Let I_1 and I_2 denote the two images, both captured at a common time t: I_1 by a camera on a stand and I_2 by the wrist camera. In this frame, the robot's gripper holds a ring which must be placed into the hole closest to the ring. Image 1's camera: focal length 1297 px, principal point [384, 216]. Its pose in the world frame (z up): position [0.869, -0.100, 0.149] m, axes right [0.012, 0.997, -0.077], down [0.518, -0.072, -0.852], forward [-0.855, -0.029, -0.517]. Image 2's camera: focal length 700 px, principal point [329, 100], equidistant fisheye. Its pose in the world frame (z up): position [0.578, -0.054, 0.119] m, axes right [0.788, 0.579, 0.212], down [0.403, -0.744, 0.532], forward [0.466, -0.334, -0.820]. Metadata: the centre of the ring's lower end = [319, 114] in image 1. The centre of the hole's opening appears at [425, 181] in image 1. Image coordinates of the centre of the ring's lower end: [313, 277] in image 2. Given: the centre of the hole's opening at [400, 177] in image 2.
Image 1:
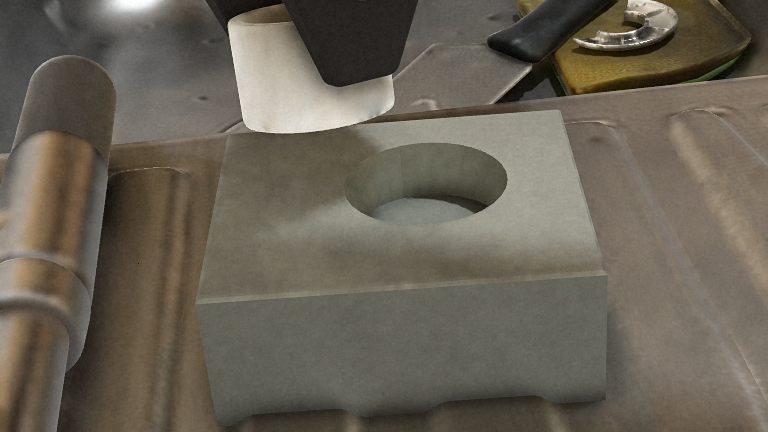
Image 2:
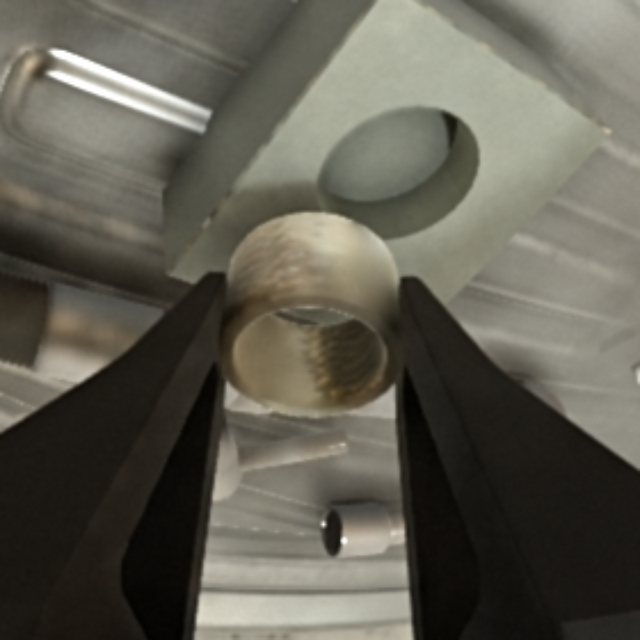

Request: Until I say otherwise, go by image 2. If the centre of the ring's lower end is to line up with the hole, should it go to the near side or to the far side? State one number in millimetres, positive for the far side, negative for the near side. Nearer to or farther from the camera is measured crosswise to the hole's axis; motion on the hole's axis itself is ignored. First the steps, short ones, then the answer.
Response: Image 2: leading end at [313, 277], hole at [400, 177]
Image 1: leading end at [319, 114], hole at [425, 181]
Let g be the gap along the axis, d the offset away from image 2's camera, and s the offset to the right in image 2
s ≈ -20.8 mm
In image 2 it looks 9.5 mm out along the axis: 0.68 g + 0.72 d + 0.09 s = 9.5
In image 1 it looks 14.4 mm out along the axis: 0.87 g - 0.39 d - 0.3 s = 14.4
Solving: g = 11.6 mm, d = 4.9 mm
=> -4.9

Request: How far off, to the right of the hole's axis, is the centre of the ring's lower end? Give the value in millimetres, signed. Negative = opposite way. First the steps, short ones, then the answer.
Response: Leading end at [313, 277], hole at [400, 177]
Gap along the axis ≈ 11.4 mm
Pushed straight in, it lands at [301, 233]
Its miss has a component of 112.4 px left
Scale that way ≈ 5.4 px/mm
Offset = 112.4 / 5.4 = 20.8 mm
=> -20.8

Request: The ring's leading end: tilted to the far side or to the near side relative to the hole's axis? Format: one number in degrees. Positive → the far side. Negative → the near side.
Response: 9

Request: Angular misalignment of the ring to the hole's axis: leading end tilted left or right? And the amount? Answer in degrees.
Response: 11° right
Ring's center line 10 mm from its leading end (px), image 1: [312, 63]
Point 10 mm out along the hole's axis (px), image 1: [422, 135]
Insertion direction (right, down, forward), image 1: [0.08, 0.85, 0.52]
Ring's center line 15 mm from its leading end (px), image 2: [310, 338]
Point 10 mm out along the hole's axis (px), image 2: [417, 213]
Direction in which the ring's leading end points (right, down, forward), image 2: [0.01, -0.46, 0.89]
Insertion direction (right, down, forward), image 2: [-0.21, -0.53, 0.82]
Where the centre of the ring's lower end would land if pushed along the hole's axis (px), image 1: [325, 166]

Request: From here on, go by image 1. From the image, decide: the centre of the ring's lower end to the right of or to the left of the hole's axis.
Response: Left

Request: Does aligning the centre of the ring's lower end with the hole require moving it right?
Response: Yes
